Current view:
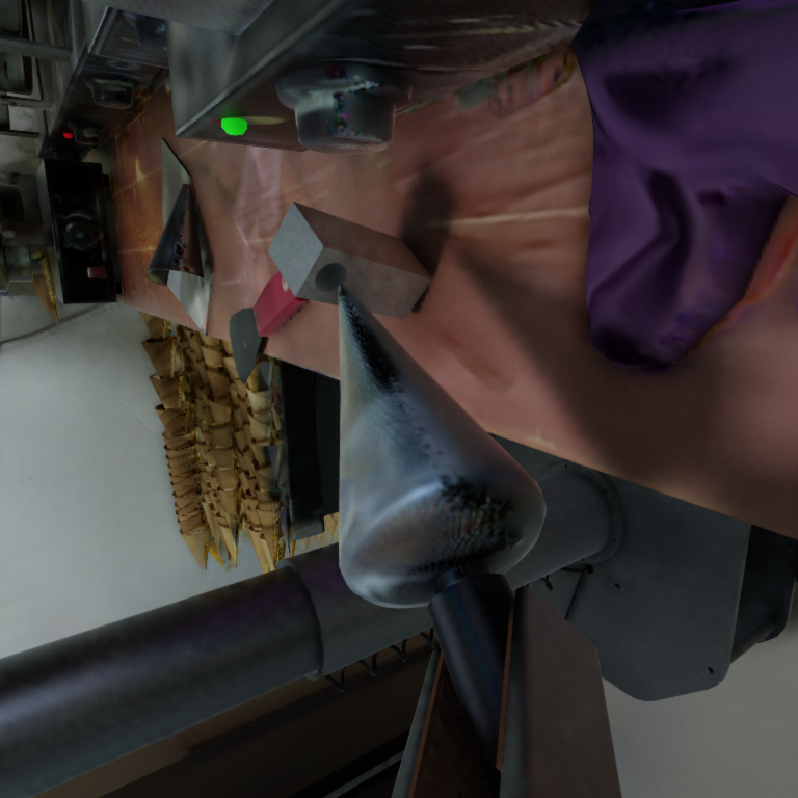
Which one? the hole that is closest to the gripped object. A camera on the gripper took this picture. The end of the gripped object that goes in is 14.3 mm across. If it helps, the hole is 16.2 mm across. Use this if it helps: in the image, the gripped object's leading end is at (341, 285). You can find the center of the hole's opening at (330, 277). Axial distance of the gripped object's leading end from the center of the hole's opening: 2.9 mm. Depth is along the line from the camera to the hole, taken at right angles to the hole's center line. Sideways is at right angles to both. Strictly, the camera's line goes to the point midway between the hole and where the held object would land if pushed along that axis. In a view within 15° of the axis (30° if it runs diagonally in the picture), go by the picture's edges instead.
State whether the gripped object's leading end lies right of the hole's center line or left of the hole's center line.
Right
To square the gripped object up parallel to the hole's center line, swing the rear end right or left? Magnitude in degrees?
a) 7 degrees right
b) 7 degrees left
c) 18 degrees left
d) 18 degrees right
a
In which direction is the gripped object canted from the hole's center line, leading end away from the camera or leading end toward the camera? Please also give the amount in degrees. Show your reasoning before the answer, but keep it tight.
If it were straight, the gripped object would be seen about 46° from end-on
It's seen about 36° from end-on
Its rear end leans 46 - 36 = 10° toward the camera, so its leading end points away from the camera
Answer: Away, 10 degrees
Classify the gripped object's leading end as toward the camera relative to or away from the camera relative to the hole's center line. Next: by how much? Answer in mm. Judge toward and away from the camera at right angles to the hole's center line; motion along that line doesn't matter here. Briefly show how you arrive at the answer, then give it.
Leading end at (341, 285), hole at (330, 277)
Gap along the axis ≈ 2.9 mm
Pushed straight in, it lands at (338, 281)
Its miss has a component of 7.3 px away from the camera
Scale that way ≈ 1.53 px/mm
Offset = 7.3 / 1.53 = 4.8 mm
Answer: Away, 4.8 mm
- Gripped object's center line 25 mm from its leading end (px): (354, 316)
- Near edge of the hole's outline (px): (323, 266)
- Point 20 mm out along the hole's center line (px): (348, 304)
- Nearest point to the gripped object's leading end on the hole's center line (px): (333, 281)
